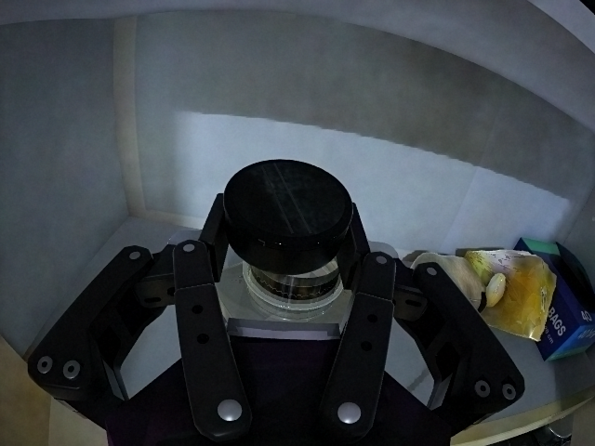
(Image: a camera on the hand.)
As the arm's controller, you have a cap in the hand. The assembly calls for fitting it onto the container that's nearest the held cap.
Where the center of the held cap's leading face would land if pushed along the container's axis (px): (281, 247)
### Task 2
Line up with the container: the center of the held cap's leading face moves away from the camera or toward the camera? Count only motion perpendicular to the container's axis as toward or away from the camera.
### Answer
Away
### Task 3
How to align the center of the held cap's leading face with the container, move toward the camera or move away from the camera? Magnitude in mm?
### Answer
4.1 mm away
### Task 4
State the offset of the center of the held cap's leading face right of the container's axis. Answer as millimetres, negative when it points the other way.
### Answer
-8.4
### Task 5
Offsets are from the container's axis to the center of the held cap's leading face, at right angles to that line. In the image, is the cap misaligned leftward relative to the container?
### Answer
Yes
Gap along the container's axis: 12.7 mm
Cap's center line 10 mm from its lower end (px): (287, 210)
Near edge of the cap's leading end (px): (274, 274)
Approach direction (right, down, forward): [-0.14, 0.82, 0.56]
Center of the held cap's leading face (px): (284, 226)
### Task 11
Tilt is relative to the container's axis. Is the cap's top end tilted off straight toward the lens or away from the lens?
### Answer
Toward the lens, 11.4 degrees.
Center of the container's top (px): (299, 244)
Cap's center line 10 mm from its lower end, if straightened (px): (287, 207)
